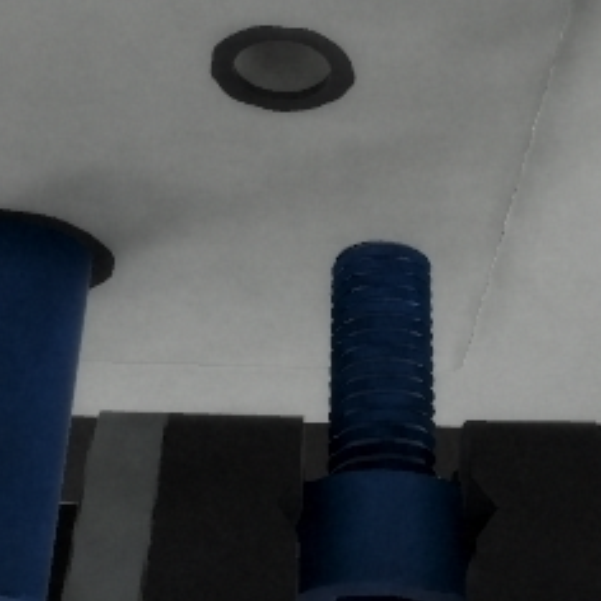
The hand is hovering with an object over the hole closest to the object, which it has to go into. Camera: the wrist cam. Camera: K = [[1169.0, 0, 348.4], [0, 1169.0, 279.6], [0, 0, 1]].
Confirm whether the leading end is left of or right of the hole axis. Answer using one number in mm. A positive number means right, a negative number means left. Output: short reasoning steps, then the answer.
Leading end at (381, 263), hole at (281, 71)
Gap along the axis ≈ 19.2 mm
Pushed straight in, it lands at (383, 74)
Its miss has a component of 101.2 px right
Scale that way ≈ 11.11 px/mm
Offset = 101.2 / 11.11 = 9.1 mm
Final answer: 9.1
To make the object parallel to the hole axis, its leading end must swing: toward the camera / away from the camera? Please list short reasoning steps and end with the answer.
Leading end at (381, 263)
20 mm back along its center line: (380, 494)
If it were straight, that would be at (379, 500)
The difference has a component of 5.3 px toward the camera
At about 3.85 px/mm, that's 5.3 / 3.85 = 1.4 mm
Its rear end leans asin(1.4 / 20) = 4° that way, so its leading end points away from the camera
Final answer: toward
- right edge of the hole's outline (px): (331, 72)
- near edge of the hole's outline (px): (280, 40)
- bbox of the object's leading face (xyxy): [332, 236, 431, 288]
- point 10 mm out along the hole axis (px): (276, 165)
